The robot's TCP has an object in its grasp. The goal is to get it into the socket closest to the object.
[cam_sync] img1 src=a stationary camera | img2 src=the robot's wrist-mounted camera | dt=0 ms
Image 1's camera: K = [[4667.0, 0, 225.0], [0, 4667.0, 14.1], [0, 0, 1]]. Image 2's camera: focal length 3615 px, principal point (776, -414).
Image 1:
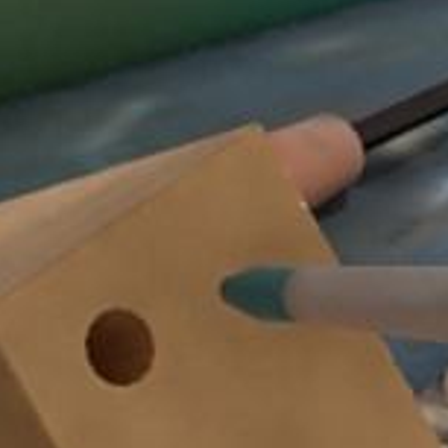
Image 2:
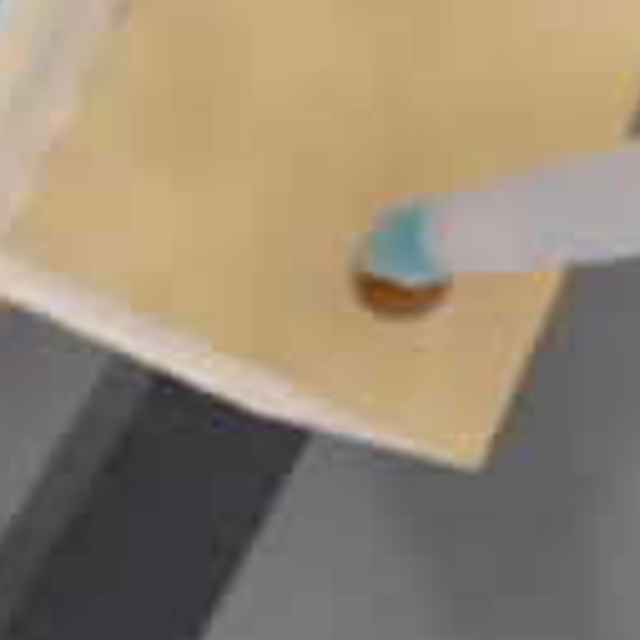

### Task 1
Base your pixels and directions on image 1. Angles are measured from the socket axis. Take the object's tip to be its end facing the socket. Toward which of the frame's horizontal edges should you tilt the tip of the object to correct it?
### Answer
Toward the bottom edge
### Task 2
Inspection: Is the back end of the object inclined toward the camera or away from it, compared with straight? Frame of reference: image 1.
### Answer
The back end is inclined 2° toward the camera.
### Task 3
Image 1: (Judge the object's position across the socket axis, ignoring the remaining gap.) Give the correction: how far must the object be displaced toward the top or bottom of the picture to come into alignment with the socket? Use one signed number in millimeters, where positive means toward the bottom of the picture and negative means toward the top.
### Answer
+2 mm
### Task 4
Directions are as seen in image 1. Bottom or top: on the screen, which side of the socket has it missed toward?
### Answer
top
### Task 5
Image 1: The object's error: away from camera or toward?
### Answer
Away from the camera.
